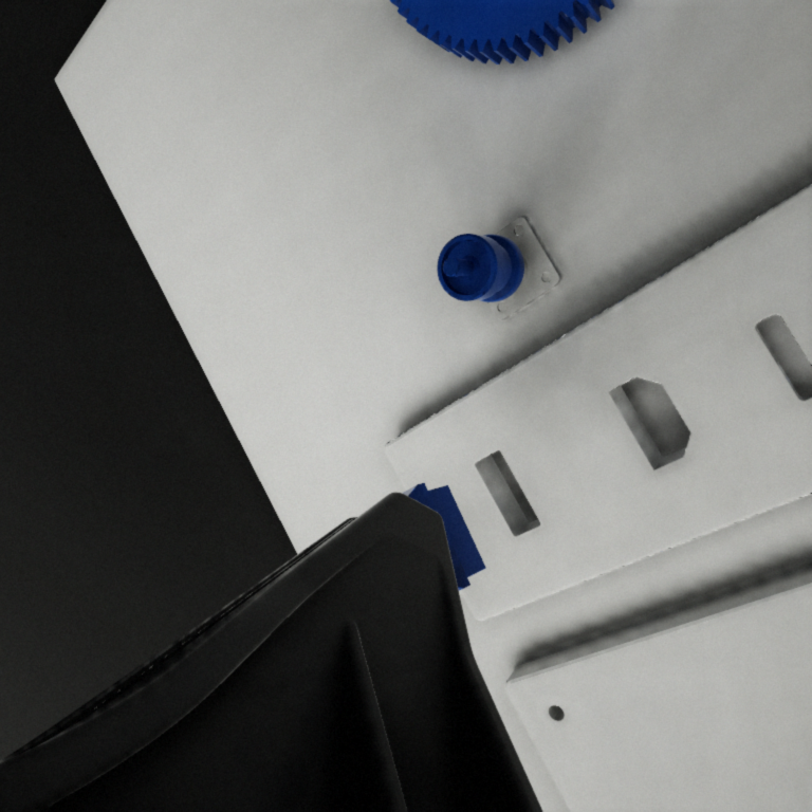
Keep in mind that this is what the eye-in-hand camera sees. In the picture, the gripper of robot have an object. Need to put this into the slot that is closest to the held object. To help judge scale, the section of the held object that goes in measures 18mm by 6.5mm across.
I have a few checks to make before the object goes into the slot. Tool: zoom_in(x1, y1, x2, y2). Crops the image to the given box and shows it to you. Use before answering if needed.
zoom_in(360, 400, 540, 580)
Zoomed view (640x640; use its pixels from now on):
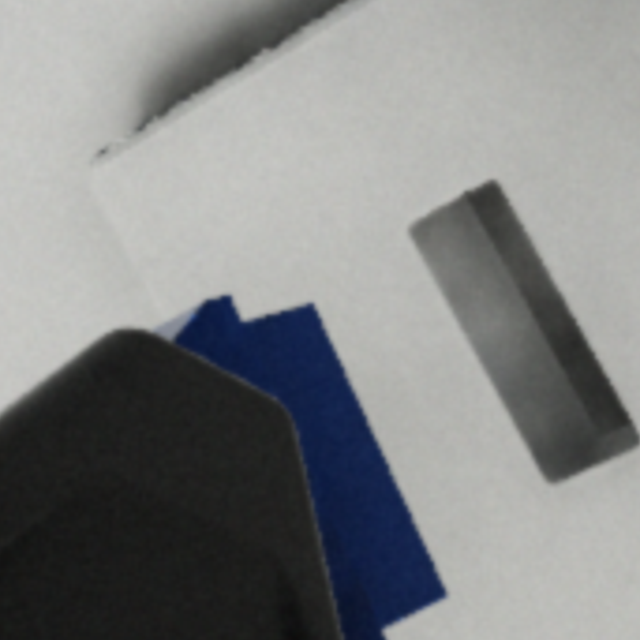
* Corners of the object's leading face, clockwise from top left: (231, 346), (313, 302), (448, 596), (361, 635)
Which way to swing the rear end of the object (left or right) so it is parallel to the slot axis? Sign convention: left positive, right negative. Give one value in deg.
-6
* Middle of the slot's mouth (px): (521, 332)
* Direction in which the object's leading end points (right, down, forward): [0.57, -0.05, 0.82]
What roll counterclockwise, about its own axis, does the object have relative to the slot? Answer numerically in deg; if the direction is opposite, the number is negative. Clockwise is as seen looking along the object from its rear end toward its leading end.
0
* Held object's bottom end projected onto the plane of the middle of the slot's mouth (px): (496, 349)
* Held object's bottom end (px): (336, 468)
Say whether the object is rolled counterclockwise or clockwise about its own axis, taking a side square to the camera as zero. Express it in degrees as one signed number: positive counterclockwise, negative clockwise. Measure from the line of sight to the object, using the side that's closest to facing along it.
4
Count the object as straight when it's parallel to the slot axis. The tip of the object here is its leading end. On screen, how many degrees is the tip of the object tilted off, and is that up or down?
6°, down
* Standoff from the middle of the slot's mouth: 24.6 mm
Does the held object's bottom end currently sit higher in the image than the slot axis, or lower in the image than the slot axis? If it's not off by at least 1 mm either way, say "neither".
Lower
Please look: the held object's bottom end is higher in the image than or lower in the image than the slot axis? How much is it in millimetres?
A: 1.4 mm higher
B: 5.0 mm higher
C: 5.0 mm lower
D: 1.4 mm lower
D
